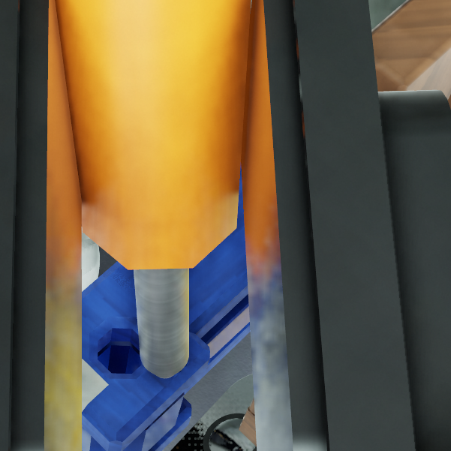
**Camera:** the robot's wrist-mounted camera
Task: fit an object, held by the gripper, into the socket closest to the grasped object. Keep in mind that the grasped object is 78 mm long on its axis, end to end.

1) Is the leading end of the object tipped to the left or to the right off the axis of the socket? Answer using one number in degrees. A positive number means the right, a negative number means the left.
+7
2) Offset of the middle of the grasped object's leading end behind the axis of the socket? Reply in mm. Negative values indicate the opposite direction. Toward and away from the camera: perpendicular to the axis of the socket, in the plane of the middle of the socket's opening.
-5.0
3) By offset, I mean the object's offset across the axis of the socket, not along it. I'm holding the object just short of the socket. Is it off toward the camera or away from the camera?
It's off toward the camera.
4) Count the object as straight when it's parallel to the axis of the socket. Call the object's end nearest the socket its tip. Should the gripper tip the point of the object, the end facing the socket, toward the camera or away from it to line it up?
Away from it
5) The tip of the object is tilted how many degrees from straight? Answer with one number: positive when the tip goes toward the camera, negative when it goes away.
+4°
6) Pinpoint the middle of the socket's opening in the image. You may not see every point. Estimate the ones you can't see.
(122, 347)
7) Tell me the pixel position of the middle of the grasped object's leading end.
(165, 368)
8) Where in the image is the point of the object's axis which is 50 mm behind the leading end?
(155, 117)
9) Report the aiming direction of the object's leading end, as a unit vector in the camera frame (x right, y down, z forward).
[0.04, 0.58, 0.81]
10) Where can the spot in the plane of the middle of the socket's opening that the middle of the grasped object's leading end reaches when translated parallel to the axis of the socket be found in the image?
(159, 391)
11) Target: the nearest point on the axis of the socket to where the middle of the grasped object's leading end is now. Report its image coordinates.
(125, 322)
